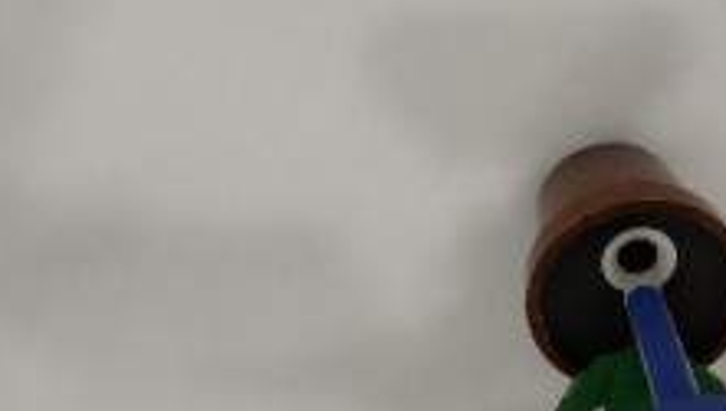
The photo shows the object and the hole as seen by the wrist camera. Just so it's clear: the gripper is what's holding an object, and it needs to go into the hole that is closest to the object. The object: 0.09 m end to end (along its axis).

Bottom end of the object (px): (639, 287)
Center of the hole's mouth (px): (639, 261)
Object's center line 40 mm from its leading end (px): (670, 377)
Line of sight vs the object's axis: 34°
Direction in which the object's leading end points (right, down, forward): [-0.04, -0.32, 0.95]
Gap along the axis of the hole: 3.1 mm
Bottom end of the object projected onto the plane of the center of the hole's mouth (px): (637, 280)
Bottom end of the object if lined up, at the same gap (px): (641, 267)
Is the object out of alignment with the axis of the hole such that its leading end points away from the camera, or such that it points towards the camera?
Away
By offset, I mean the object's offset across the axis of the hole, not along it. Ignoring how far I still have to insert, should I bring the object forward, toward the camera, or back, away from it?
I should bring it forward.
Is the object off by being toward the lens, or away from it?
Away from the lens, 6.3 mm.
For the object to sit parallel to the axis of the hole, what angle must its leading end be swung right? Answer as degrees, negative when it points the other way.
0
